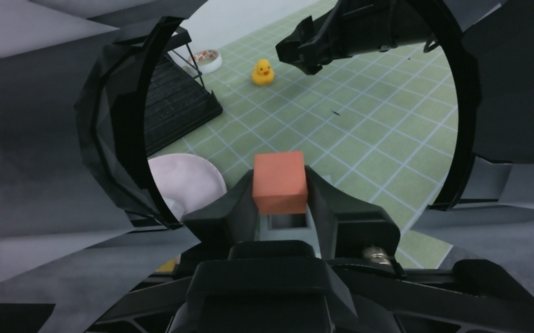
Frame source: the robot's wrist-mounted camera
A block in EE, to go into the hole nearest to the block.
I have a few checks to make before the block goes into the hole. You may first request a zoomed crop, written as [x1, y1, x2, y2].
[230, 140, 340, 250]
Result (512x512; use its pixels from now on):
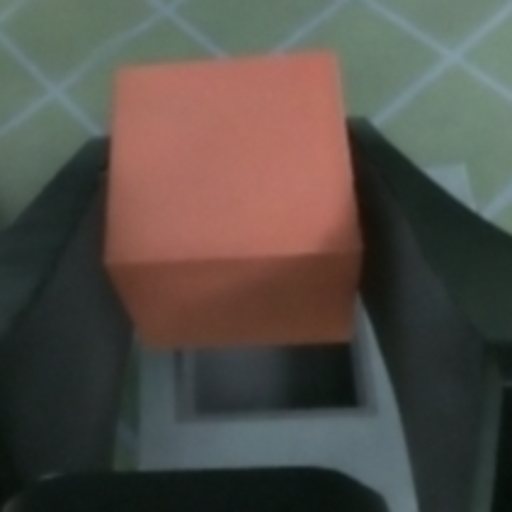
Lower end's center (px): (242, 253)
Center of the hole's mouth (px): (268, 322)
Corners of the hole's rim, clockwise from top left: (181, 248), (344, 238), (368, 406), (183, 414)
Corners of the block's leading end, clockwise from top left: (149, 177), (329, 165), (352, 343), (143, 351)
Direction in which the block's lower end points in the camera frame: [0.14, 0.57, 0.81]
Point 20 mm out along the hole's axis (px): (264, 286)
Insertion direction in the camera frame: [0.14, 0.54, 0.83]
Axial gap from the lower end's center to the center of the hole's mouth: 27.6 mm
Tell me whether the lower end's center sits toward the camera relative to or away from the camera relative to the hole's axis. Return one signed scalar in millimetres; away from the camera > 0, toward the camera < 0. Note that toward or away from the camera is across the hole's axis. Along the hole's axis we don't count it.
3.8
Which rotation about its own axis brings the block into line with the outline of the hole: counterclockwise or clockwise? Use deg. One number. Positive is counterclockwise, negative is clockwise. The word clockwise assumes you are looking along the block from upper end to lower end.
1
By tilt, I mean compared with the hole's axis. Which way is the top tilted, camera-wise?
Away from the camera.
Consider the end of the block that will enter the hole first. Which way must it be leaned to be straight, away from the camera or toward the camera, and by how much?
Away from the camera, 2°
